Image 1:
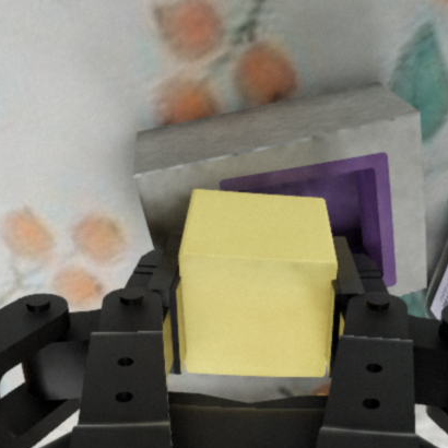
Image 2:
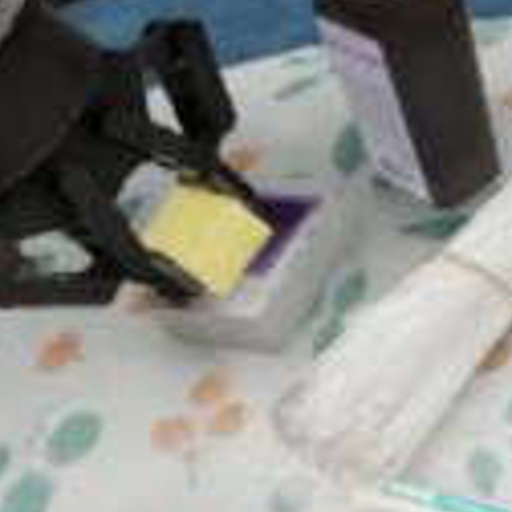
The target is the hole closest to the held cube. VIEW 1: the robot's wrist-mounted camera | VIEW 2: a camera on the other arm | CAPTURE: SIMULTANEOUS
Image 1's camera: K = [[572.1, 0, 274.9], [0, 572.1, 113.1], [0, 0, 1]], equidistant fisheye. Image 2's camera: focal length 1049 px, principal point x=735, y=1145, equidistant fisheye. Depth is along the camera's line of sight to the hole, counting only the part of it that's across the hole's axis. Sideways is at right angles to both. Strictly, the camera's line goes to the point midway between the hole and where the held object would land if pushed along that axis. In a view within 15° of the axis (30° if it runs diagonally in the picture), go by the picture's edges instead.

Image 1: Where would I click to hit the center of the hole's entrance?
x=316, y=238

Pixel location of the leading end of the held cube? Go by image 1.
x=258, y=250

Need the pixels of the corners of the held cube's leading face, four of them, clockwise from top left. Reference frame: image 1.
x=192, y=187, x=325, y=189, x=318, y=304, x=198, y=302

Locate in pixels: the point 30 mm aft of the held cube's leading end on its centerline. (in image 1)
x=256, y=313

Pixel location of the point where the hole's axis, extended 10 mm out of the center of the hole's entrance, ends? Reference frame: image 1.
x=325, y=256

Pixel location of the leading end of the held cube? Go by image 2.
x=220, y=255

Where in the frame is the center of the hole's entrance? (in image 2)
x=250, y=231

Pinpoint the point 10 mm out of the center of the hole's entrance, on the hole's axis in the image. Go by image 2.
x=242, y=219

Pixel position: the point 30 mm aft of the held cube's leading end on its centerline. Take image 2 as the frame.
x=186, y=227

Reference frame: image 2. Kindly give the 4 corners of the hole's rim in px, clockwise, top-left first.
x=236, y=196, x=311, y=203, x=265, y=269, x=191, y=261

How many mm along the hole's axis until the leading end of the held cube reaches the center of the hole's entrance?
4.2 mm

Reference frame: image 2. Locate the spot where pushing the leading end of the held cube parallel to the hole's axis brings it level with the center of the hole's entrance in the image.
x=224, y=260

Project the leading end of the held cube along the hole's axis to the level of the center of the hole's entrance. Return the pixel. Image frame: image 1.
x=256, y=242

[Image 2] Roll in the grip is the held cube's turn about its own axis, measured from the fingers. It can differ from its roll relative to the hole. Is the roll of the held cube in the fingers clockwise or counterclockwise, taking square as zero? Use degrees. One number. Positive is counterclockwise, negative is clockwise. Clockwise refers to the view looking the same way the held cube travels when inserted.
0

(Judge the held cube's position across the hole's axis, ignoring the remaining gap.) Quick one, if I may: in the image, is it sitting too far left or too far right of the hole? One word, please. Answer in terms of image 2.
left

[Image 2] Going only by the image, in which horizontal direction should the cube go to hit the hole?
Rightward

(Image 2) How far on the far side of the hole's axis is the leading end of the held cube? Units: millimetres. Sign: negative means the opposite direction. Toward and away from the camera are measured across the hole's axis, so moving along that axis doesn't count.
-7.9

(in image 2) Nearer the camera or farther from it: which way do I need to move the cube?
Farther from it.

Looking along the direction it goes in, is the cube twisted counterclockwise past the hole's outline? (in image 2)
No.

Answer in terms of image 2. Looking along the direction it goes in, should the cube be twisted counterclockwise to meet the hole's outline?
Yes.

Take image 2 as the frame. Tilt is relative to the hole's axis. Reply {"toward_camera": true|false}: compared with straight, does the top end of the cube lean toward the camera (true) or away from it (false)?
{"toward_camera": true}

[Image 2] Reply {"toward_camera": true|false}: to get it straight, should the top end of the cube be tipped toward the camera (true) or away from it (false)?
{"toward_camera": false}
